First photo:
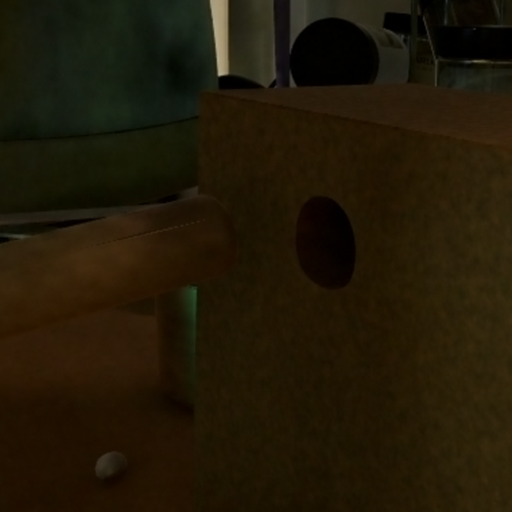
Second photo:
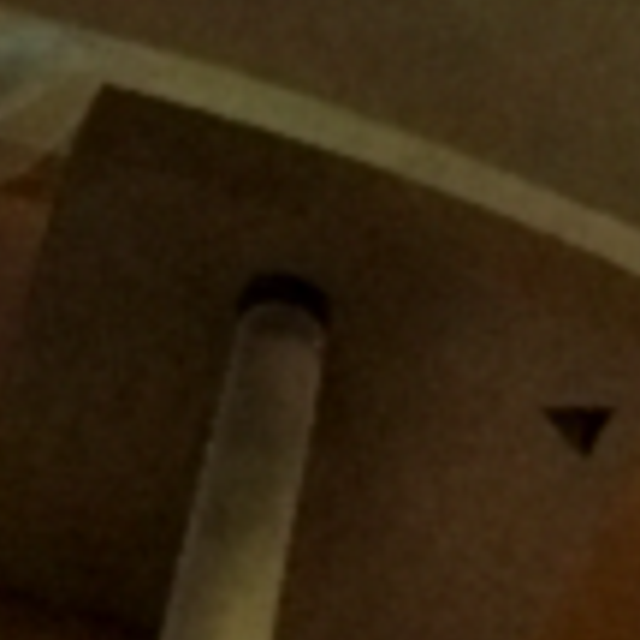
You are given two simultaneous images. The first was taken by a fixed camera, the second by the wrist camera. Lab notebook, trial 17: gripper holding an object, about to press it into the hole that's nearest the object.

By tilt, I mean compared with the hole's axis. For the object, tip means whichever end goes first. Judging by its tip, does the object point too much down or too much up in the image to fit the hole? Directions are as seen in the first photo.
up
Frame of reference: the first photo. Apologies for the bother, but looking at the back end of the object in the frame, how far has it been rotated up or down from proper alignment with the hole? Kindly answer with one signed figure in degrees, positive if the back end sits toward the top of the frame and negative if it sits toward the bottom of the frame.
-7°
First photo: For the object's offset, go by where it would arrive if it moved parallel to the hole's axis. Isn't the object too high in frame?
Yes
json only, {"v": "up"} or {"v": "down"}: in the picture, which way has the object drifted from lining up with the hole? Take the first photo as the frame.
{"v": "up"}
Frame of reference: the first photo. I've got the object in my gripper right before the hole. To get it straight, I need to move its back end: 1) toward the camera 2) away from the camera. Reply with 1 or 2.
1
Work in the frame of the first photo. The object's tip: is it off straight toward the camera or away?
Toward, by 2°.
